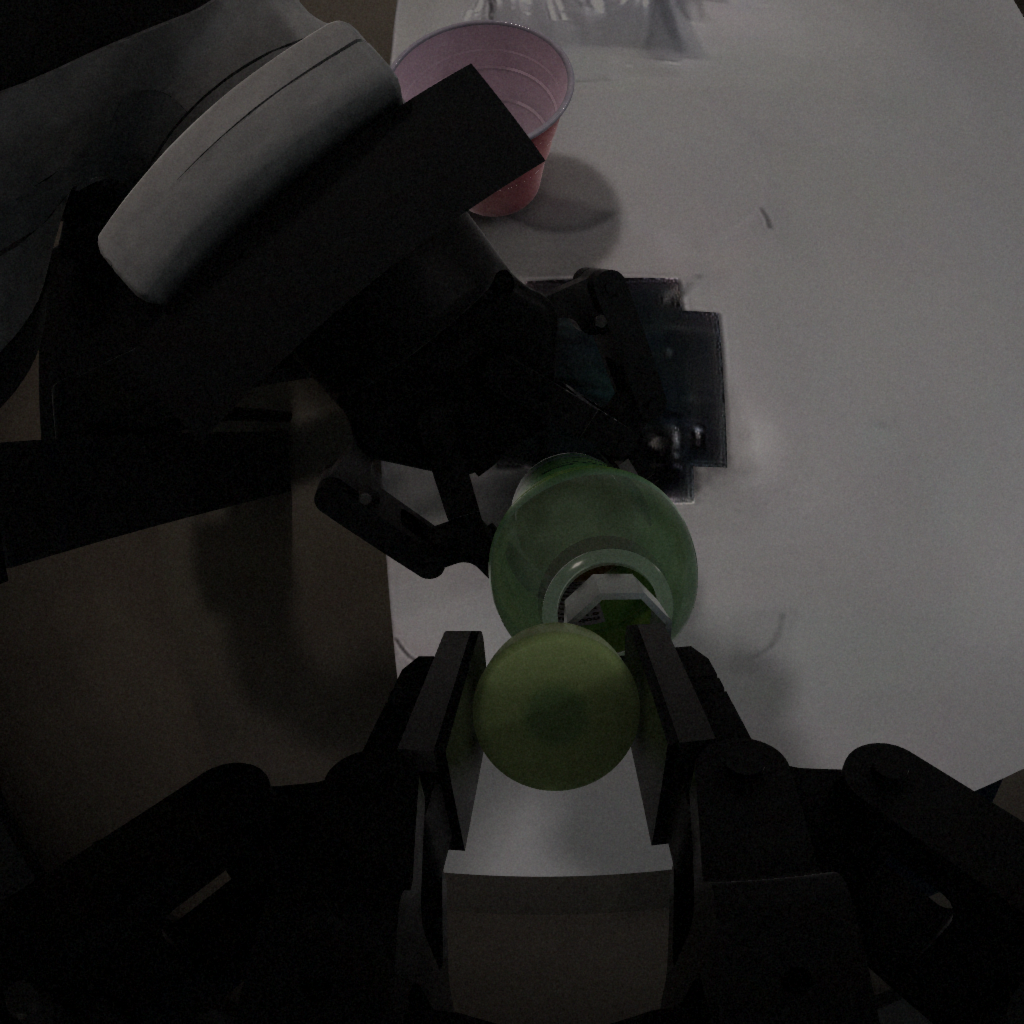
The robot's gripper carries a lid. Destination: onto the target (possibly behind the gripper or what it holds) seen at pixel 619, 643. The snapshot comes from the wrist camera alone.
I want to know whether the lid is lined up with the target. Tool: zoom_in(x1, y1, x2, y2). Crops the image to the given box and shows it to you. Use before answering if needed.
zoom_in(410, 470, 740, 800)
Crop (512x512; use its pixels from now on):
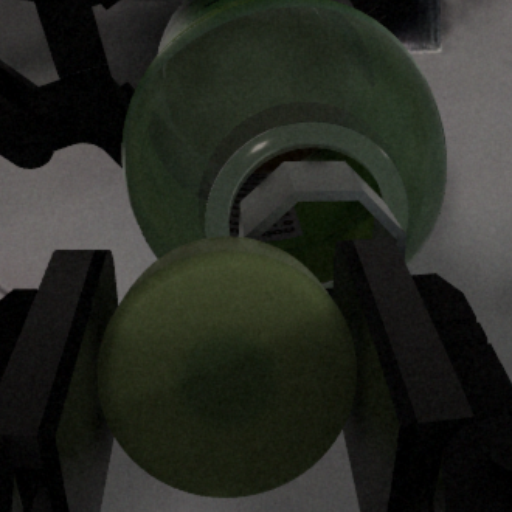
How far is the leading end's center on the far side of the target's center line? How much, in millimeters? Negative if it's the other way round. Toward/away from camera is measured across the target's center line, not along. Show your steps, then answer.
Leading end at [226, 347], target at [324, 268]
Gap along the axis ≈ 8.1 mm
Pushed straight on, it lands at [225, 319]
Its miss has a component of 31.2 px away from the camera
Scale that way ≈ 6.51 px/mm
Offset = 31.2 / 6.51 = 4.8 mm
Final answer: 4.8
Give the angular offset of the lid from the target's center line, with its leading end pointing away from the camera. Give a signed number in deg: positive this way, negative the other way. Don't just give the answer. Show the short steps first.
If it were straight, the lid would be seen about 29° from end-on
It's seen about 12° from end-on
Its rear end leans 29 - 12 = 17° towards the camera, so its leading end points away from the camera
Final answer: 17
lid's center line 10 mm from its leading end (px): [226, 365]
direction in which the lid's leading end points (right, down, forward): [0.08, 0.15, 0.99]
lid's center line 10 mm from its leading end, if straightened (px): [227, 387]
